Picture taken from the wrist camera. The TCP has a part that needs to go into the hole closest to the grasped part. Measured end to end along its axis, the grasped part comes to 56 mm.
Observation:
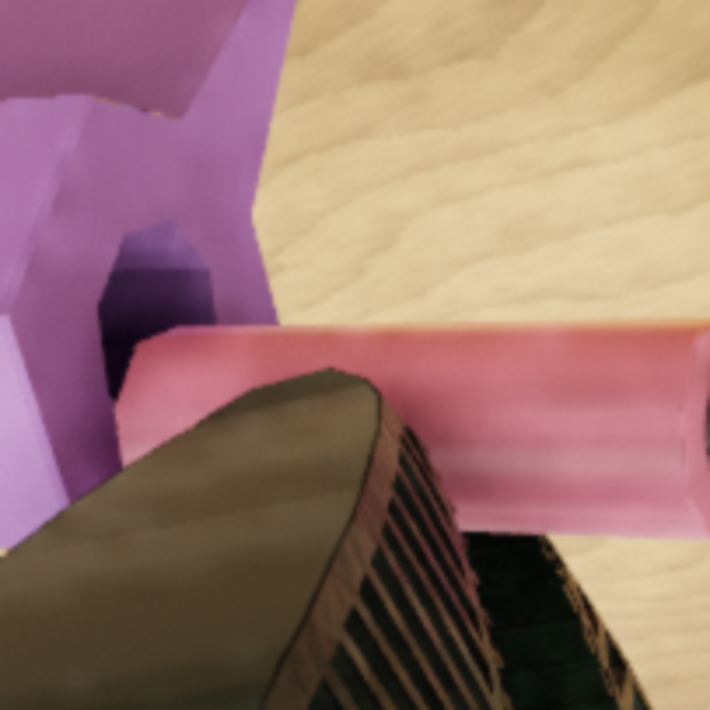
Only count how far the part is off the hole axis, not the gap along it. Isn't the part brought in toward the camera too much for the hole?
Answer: Yes

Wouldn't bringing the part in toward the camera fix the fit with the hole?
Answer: No

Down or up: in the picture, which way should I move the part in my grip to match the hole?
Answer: up
